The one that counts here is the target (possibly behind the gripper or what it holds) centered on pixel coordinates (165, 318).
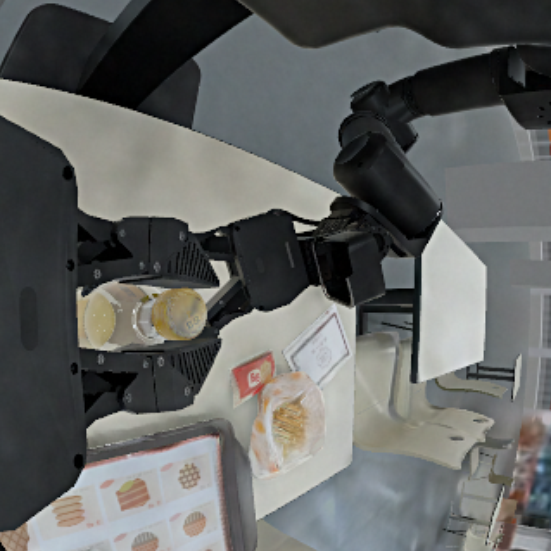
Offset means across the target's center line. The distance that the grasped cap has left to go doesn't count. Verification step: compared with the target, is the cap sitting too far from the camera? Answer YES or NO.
YES
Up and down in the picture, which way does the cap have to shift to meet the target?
Down
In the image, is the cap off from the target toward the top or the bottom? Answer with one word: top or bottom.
top
